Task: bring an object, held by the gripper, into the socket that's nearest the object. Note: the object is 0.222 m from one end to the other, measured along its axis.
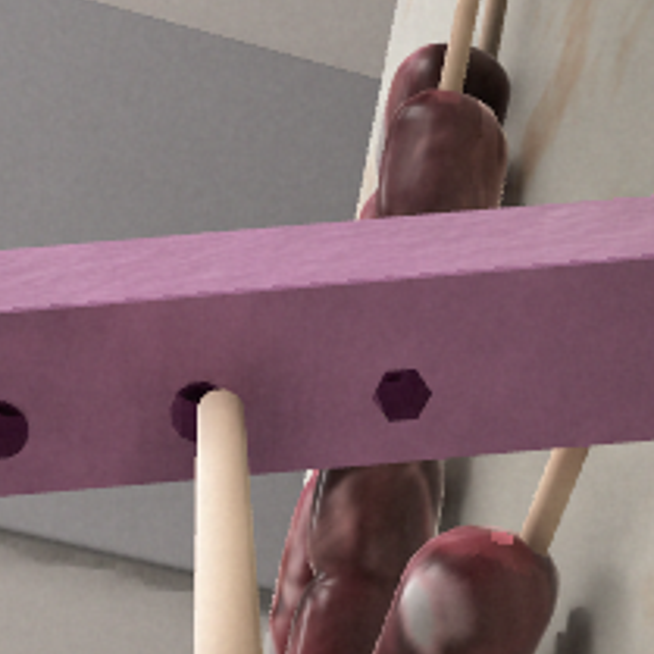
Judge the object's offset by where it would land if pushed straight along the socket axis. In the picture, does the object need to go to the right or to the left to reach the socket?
It needs to go to the left.
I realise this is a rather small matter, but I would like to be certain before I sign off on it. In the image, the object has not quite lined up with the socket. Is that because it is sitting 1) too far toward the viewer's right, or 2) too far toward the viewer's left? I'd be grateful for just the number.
1
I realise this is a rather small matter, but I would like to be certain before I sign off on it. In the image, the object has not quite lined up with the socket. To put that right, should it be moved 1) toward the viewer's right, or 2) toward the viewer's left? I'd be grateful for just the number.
2
